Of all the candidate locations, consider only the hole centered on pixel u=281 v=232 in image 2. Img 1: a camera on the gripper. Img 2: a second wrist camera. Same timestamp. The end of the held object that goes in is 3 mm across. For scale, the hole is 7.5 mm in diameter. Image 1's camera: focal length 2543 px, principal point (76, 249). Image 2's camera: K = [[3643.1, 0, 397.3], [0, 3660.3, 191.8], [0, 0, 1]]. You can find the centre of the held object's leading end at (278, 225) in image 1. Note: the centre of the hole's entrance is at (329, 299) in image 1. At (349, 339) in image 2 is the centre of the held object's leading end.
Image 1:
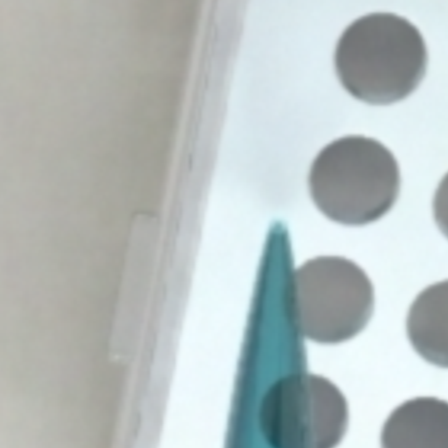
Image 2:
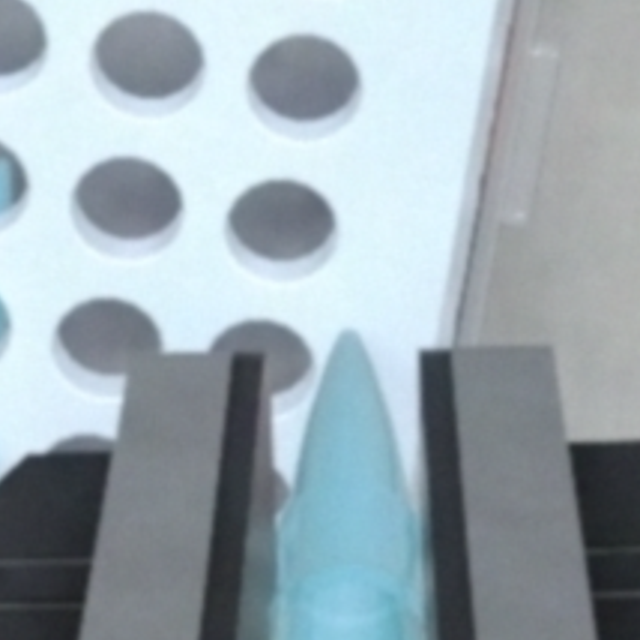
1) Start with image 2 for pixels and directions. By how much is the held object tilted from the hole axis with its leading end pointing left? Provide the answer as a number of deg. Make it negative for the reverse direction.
0
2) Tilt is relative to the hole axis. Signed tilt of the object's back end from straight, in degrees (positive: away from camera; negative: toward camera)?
-12°
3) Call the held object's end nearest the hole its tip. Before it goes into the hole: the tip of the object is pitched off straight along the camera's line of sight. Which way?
Away from the lens
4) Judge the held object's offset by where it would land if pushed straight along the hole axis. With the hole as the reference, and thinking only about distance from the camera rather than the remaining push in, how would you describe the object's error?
Further from the camera than the target
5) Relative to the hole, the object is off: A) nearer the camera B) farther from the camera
B
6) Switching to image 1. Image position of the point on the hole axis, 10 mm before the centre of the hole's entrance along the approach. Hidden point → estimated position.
(332, 330)
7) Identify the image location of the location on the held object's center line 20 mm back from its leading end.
(273, 338)
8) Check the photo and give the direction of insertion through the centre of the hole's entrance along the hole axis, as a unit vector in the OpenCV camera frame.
[0.07, -0.23, 0.97]
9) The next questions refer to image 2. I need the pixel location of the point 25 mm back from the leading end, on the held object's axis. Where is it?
(349, 430)
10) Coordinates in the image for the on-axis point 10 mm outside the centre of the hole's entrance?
(277, 294)
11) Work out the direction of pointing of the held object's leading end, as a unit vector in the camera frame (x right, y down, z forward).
[-0.01, -0.18, 0.98]
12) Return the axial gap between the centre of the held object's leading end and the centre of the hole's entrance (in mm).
2.5
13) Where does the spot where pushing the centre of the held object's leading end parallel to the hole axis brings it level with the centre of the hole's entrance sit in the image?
(349, 323)
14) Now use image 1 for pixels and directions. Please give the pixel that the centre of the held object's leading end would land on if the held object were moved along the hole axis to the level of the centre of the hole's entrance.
(278, 218)
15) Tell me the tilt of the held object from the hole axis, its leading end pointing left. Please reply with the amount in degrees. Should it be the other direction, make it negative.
-1
